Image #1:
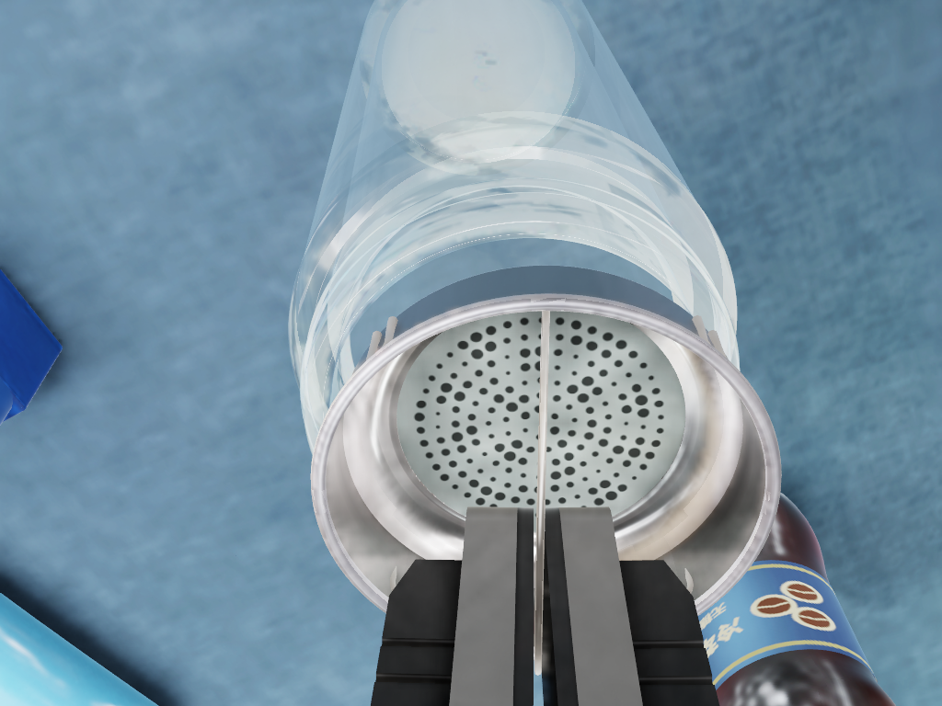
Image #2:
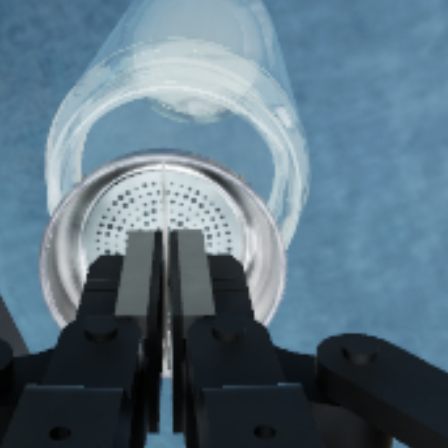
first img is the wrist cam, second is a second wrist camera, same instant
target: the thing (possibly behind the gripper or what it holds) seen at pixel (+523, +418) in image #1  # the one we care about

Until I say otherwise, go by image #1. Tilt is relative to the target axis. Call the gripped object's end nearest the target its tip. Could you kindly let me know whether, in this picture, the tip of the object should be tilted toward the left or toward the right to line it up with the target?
The tip should be tilted toward the left.

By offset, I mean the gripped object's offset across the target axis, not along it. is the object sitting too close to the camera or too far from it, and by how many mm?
too close to the camera, 6 mm

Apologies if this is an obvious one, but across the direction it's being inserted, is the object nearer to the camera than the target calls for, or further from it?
nearer

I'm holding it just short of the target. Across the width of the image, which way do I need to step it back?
To the left.
